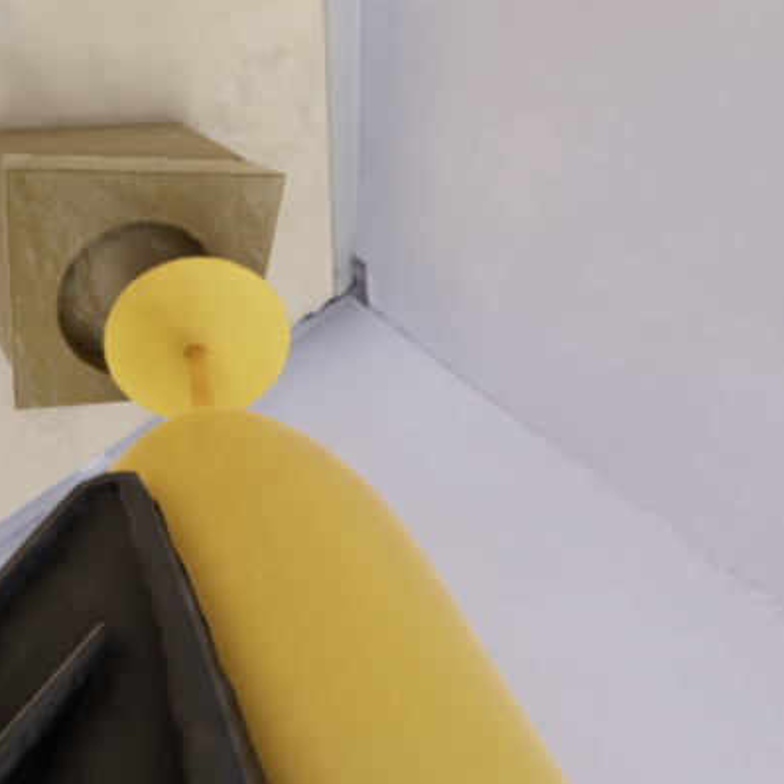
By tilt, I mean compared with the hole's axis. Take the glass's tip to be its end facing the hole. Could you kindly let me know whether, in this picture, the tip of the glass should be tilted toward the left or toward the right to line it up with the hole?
The tip should be tilted toward the left.

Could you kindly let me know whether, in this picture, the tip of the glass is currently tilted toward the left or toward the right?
The tip is tilted toward the right.

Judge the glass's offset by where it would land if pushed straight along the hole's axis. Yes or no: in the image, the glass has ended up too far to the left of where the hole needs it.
No

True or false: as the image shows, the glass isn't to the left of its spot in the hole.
True

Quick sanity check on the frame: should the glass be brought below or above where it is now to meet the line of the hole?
Above
